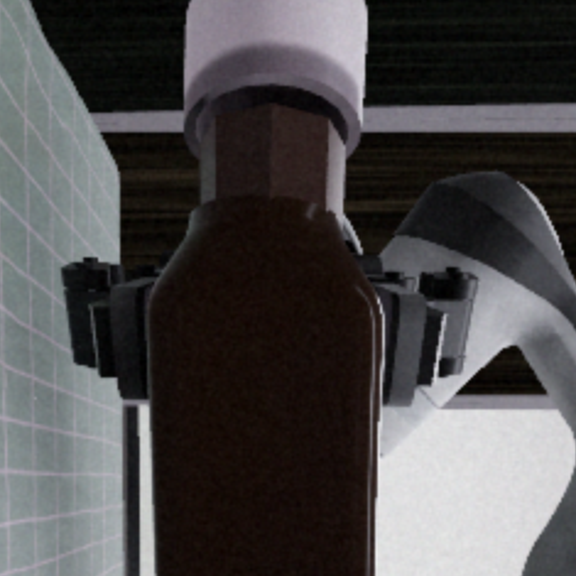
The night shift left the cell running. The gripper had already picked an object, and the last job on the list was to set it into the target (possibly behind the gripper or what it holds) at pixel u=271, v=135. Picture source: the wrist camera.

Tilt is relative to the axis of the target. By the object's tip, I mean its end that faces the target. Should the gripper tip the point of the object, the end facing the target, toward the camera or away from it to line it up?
Away from it
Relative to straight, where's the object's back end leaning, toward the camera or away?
It's leaning away from the camera.
